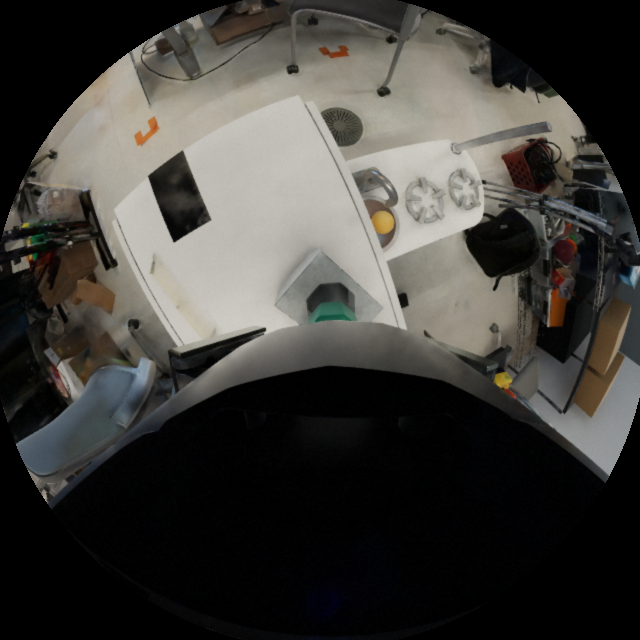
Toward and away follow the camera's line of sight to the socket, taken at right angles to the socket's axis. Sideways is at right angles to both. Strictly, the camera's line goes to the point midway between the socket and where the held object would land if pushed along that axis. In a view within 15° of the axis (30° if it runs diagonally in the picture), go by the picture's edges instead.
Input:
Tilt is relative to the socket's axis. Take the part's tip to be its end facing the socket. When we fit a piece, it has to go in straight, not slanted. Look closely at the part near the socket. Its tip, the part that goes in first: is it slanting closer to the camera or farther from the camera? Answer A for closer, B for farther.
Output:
B
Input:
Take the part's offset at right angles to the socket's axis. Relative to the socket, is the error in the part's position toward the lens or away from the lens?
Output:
Away from the lens
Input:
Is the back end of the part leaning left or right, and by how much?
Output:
Left, 5°
